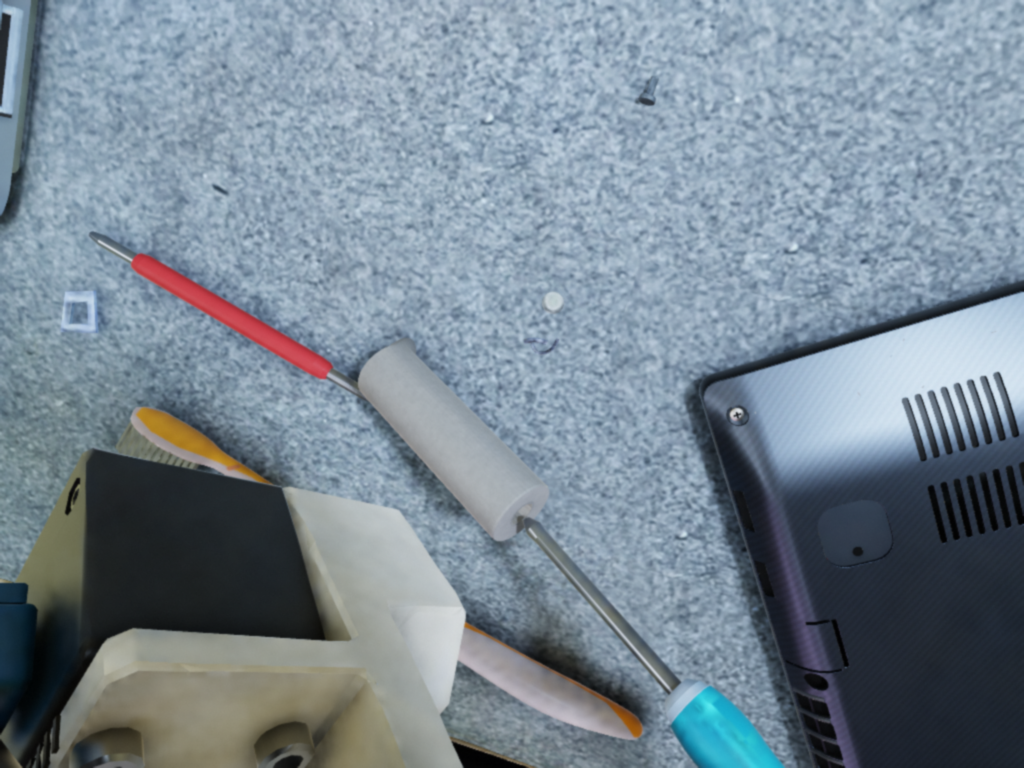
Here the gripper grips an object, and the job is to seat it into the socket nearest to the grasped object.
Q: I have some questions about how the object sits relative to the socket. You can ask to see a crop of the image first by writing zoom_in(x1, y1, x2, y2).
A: zoom_in(470, 470, 620, 620)
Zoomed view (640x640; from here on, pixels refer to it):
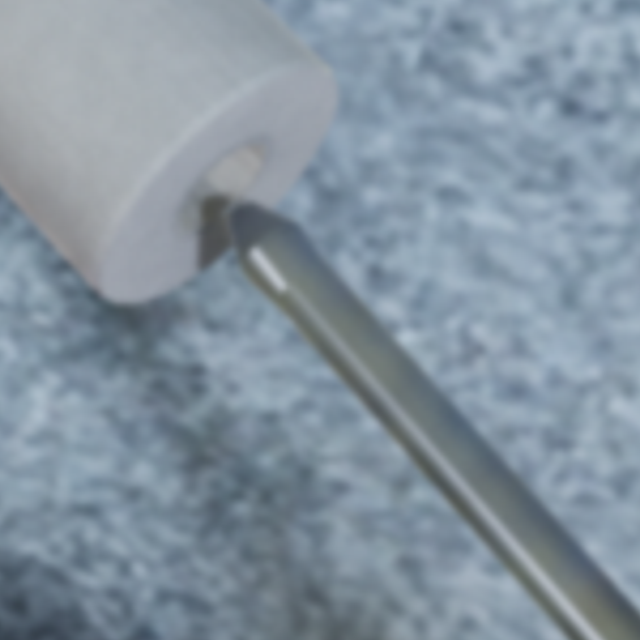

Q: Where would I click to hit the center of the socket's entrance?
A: (222, 187)

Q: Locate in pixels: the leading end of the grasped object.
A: (239, 213)

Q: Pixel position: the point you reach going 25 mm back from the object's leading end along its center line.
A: (529, 532)

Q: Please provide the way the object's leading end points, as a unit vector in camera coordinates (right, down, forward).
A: [-0.61, -0.57, 0.55]

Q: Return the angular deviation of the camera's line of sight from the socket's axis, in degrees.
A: 70°

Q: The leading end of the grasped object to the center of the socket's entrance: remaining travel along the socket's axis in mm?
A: 2.1 mm

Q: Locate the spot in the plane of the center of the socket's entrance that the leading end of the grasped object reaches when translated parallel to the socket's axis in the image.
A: (215, 188)

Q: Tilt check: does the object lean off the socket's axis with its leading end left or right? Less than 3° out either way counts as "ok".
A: ok

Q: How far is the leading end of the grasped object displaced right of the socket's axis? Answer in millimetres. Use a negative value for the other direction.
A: -0.3

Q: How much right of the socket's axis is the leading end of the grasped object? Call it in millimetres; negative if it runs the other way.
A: -0.3

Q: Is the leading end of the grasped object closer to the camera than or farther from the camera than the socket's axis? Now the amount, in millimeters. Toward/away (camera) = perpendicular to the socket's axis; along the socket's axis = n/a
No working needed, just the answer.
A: closer, 0.6 mm

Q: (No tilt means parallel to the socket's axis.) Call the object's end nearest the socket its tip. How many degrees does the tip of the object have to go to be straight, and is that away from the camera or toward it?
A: 5°, toward the camera
